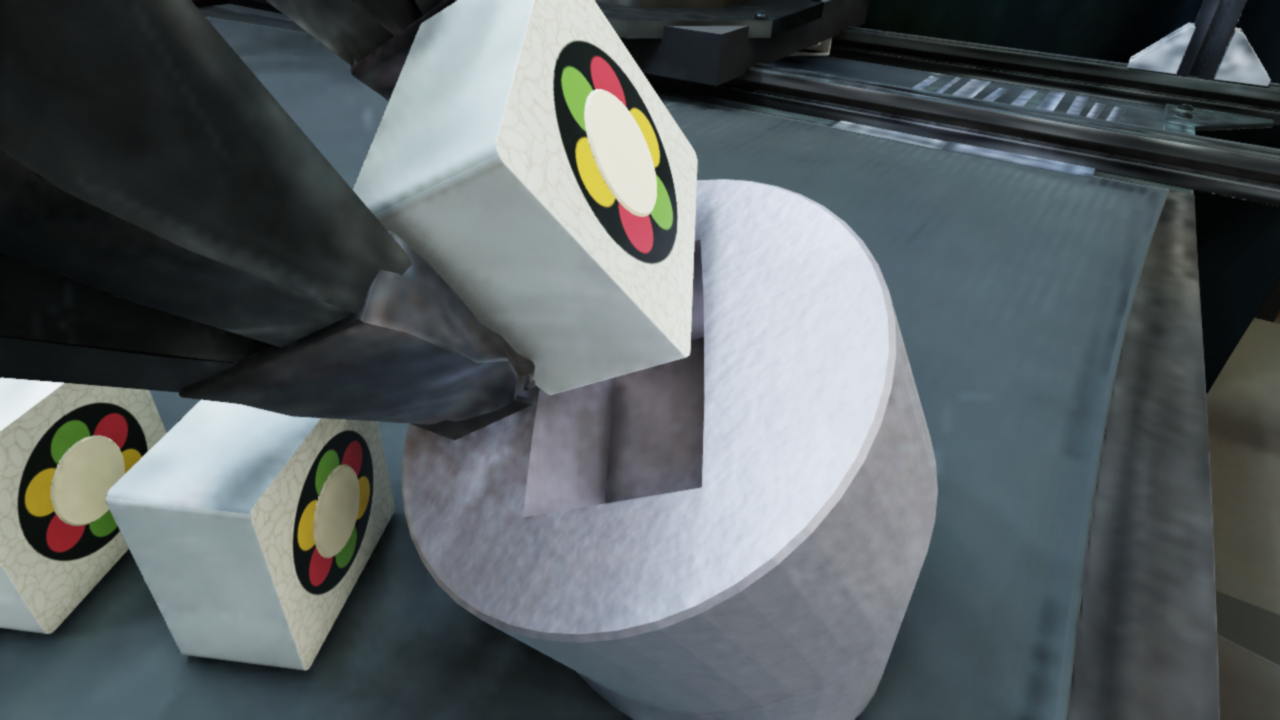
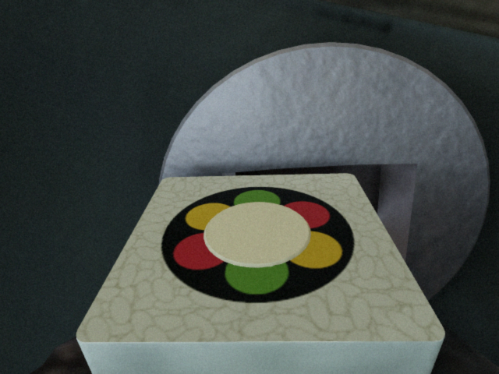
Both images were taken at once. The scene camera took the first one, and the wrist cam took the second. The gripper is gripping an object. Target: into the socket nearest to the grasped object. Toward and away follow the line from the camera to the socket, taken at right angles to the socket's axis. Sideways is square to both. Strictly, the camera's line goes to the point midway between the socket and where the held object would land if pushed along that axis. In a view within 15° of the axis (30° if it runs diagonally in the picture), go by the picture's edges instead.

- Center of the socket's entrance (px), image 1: (618, 367)
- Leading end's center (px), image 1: (629, 270)
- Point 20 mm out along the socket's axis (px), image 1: (546, 276)
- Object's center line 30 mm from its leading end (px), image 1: (494, 120)
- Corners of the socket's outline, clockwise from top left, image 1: (556, 282), (703, 238), (705, 486), (519, 517)
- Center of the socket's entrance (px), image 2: (317, 219)
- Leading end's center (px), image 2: (258, 219)
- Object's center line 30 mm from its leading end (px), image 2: (258, 344)
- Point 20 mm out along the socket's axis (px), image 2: (332, 273)
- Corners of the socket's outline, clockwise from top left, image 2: (221, 171), (417, 161), (405, 263), (232, 268)
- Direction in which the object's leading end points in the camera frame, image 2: [0.02, -0.48, 0.88]
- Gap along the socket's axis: 5 mm
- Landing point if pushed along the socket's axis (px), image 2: (259, 209)
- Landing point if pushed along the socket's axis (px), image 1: (643, 291)

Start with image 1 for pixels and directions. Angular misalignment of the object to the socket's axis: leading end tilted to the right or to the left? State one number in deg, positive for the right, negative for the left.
6

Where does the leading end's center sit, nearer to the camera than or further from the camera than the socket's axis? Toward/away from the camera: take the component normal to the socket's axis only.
Further

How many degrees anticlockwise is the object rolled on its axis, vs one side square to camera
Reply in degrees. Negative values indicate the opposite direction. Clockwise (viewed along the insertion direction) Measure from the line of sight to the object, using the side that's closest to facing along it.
-34

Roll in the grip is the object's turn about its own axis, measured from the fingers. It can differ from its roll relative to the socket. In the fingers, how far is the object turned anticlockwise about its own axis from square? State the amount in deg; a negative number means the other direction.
-1

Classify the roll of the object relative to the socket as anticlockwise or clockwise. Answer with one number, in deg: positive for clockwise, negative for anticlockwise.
3

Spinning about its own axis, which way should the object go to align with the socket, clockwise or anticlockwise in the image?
It should go anticlockwise.

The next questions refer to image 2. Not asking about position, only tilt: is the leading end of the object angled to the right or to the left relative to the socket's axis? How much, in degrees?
Left, 1°
